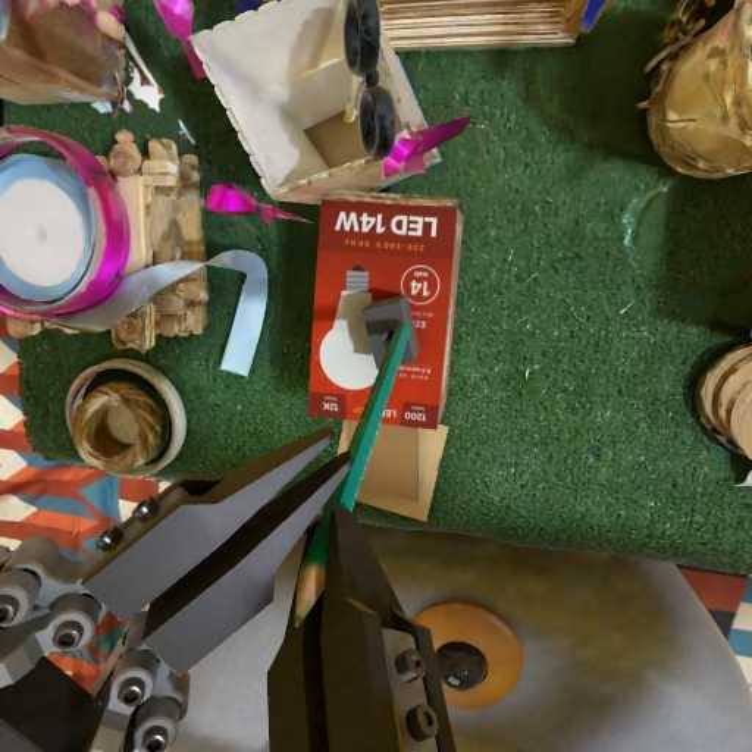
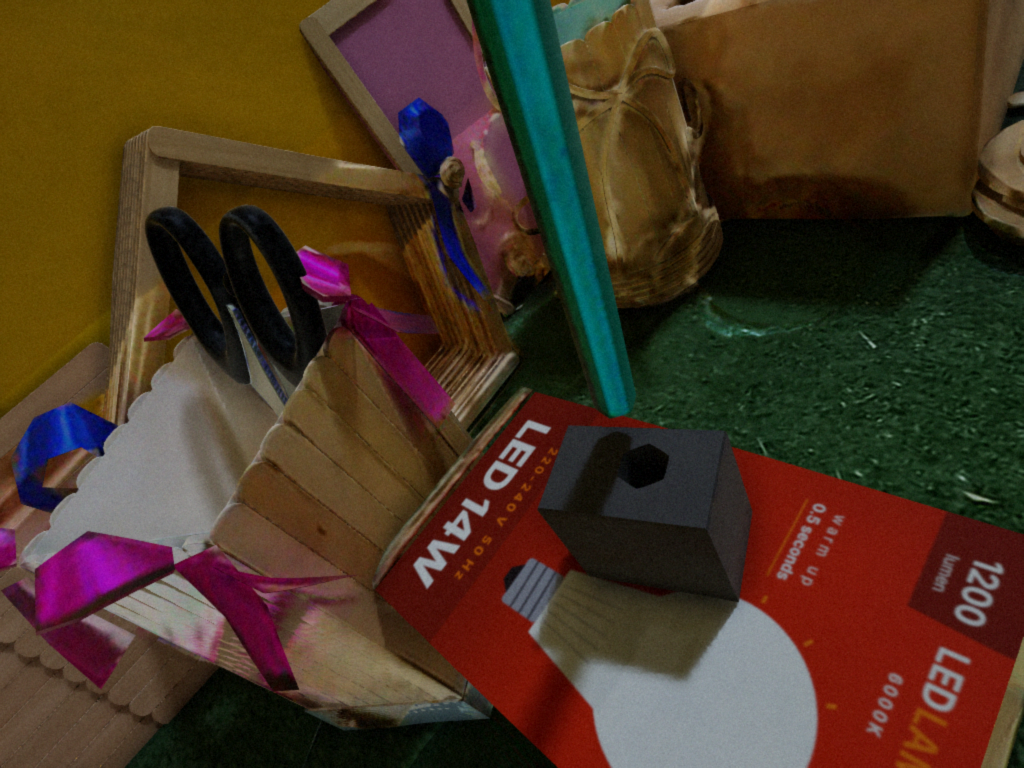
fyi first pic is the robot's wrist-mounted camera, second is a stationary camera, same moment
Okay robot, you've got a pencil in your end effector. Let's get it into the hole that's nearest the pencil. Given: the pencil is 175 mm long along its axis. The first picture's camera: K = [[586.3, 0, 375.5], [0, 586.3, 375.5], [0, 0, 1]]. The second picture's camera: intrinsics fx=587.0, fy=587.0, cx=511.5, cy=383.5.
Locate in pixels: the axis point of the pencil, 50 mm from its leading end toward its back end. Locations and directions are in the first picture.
(387, 374)
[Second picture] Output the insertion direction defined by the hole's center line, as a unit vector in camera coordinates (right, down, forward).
[0.42, 0.65, 0.64]
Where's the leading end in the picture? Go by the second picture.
(615, 403)
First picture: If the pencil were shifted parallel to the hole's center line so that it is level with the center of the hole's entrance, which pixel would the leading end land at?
(404, 327)
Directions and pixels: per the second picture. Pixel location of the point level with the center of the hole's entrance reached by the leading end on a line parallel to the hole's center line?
(627, 427)
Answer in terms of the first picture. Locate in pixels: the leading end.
(402, 330)
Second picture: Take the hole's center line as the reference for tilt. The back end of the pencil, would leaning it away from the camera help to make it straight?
Yes
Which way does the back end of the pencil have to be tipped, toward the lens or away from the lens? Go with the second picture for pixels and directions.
Away from the lens
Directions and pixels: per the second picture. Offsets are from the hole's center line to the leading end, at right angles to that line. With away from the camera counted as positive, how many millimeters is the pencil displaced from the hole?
9.5 mm
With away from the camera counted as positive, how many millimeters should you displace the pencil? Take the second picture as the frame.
-9.5 mm
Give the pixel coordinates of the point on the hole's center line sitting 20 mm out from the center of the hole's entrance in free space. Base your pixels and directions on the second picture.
(606, 393)
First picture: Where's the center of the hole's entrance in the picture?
(391, 340)
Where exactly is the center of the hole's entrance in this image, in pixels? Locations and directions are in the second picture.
(642, 465)
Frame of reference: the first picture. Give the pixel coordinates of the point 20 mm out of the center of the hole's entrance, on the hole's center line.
(384, 349)
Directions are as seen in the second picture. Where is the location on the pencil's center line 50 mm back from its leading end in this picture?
(549, 155)
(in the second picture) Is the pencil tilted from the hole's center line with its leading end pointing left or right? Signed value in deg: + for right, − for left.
-6.9
